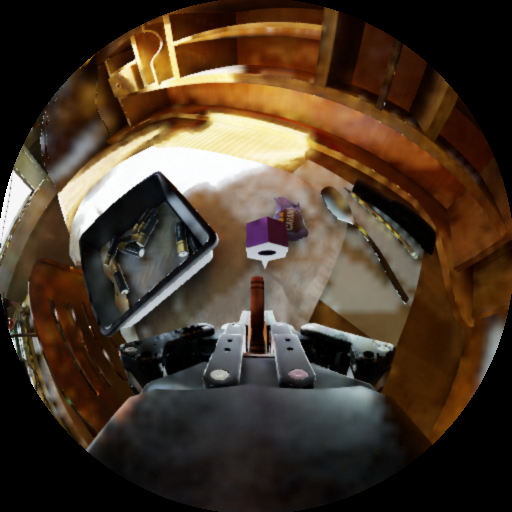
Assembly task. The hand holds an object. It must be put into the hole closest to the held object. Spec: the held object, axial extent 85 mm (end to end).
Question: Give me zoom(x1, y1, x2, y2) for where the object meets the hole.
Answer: zoom(210, 230, 310, 330)
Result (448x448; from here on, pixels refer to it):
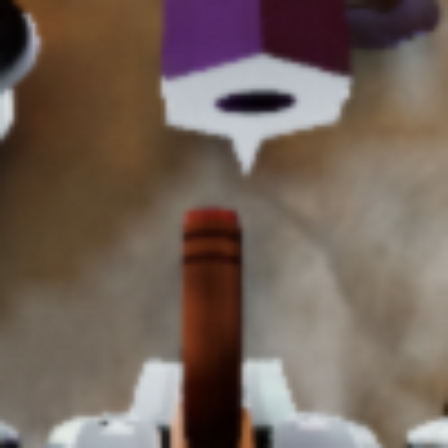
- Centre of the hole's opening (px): (255, 102)
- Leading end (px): (211, 212)
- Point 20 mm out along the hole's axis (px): (260, 192)
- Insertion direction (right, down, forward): [-0.02, -0.92, 0.40]
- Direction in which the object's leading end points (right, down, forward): [0.00, -0.89, 0.46]
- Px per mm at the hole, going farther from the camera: 2.0
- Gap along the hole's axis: 21.5 mm
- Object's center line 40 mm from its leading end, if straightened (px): (216, 403)
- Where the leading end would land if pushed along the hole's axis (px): (209, 119)
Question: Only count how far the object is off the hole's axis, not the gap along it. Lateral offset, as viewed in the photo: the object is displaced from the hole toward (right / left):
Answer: Left
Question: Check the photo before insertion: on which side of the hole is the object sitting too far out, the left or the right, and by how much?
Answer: The left, 10.1 mm
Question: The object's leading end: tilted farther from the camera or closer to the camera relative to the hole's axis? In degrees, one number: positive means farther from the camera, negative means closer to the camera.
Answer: 4
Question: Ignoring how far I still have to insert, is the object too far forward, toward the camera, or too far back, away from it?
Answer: It's too far back.
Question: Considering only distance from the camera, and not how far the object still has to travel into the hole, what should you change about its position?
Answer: Move it closer to the camera
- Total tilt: 4°
